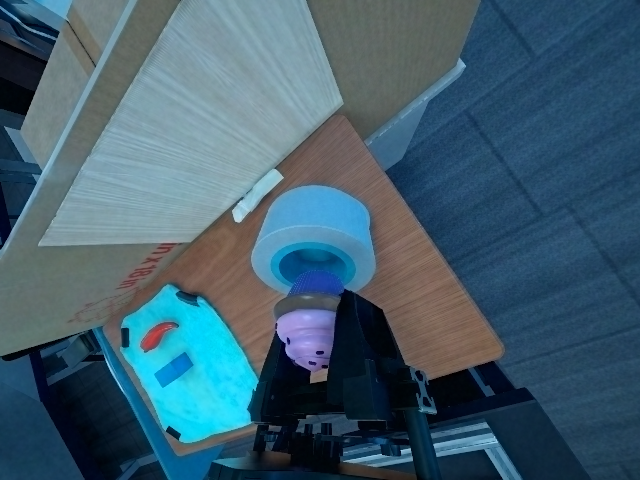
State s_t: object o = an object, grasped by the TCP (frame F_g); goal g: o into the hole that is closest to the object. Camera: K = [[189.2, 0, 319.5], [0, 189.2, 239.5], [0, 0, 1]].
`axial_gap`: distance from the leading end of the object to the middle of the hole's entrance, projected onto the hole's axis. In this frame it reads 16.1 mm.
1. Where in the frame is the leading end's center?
(318, 282)
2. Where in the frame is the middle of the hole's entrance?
(313, 271)
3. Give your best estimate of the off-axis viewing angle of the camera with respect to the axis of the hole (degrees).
55 degrees
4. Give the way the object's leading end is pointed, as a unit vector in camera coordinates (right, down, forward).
[0.04, -0.70, 0.71]
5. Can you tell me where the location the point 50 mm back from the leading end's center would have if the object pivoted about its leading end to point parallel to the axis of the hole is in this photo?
(314, 371)
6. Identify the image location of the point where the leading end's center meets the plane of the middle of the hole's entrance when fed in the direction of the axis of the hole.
(320, 263)
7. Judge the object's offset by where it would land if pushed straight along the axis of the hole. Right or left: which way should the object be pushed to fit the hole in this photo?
It should be pushed to the left.
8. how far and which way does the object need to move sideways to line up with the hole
4.8 mm left
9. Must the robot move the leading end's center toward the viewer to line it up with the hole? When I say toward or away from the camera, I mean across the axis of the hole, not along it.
No
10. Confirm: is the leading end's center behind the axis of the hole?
No
